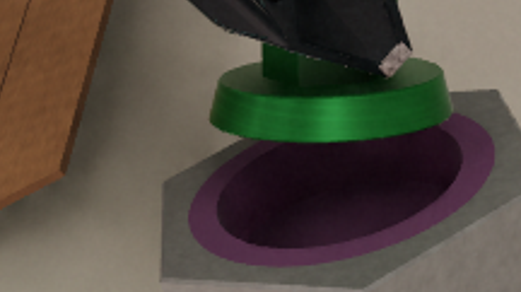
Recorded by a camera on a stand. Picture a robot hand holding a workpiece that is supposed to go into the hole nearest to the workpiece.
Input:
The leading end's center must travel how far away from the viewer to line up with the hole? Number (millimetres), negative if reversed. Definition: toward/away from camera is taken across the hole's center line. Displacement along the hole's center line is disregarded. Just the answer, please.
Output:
-5
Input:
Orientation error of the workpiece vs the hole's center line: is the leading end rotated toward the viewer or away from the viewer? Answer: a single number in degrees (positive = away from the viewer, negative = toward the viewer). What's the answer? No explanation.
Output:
-11.3
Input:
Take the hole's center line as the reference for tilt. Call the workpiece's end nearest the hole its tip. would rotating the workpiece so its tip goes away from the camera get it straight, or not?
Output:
yes
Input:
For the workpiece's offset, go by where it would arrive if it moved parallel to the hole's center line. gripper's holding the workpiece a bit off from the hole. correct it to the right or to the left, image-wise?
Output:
to the left
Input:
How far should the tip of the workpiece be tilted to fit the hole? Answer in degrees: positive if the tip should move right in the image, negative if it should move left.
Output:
+13.4°
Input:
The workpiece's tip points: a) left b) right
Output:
a
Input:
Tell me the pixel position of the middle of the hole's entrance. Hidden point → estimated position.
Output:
(335, 179)
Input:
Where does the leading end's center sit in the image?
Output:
(328, 115)
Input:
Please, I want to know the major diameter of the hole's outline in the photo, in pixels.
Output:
252
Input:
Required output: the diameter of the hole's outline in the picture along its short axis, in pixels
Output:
115
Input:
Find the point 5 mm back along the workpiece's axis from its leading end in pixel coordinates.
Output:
(328, 87)
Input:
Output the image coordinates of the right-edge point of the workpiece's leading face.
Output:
(451, 109)
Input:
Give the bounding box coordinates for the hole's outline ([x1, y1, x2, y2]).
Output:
[216, 119, 462, 248]
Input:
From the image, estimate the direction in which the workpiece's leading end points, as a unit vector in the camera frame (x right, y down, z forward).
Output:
[0.07, 0.92, 0.40]
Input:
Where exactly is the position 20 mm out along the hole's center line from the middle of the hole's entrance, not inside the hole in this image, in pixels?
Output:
(309, 76)
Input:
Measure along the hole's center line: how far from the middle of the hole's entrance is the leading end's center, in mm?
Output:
10 mm
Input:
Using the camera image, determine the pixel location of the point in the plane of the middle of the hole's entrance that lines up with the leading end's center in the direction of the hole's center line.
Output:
(340, 163)
